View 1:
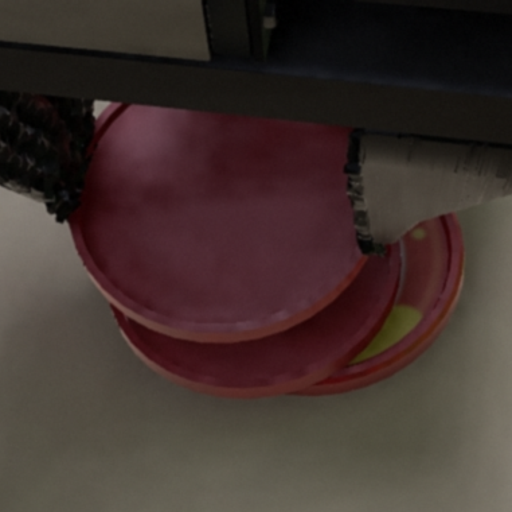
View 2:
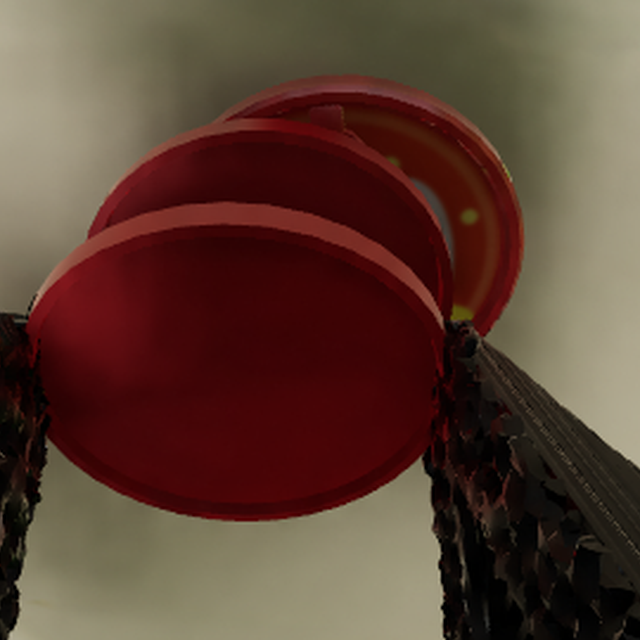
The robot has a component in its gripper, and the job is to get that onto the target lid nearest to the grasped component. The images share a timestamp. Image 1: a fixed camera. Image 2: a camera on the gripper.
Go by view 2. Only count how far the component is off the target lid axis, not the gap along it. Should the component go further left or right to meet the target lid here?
right
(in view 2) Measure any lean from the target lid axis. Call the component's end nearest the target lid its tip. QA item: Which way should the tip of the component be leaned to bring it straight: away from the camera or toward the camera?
The tip should be leaned 5.7° away from the camera.
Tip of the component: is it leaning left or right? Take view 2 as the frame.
Left.
